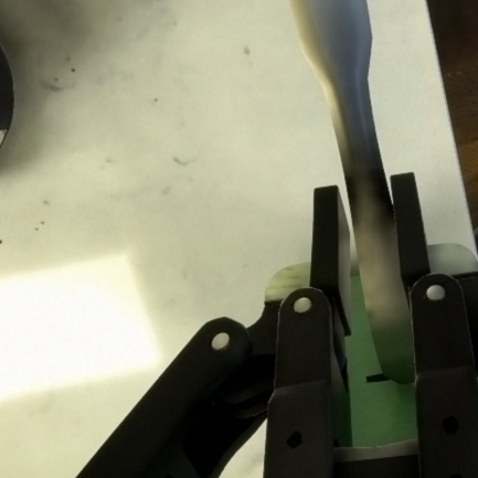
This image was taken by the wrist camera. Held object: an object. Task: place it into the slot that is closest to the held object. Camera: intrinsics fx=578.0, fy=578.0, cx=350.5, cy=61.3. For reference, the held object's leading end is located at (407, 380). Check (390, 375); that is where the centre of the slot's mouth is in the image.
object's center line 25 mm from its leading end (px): (396, 330)
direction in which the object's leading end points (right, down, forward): [0.18, 0.90, 0.39]
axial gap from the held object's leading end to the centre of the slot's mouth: 1 mm
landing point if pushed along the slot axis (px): (407, 383)
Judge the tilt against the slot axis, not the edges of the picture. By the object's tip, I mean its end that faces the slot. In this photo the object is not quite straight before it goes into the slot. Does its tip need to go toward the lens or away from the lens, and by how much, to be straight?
Toward the lens, 15.0°
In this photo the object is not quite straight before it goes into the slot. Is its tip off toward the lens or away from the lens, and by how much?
Away from the lens, 15.0°
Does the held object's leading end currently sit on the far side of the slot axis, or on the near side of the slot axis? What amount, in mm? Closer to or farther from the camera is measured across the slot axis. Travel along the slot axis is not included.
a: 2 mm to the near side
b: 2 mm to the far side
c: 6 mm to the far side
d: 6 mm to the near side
d
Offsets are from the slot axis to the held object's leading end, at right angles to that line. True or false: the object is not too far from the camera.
True
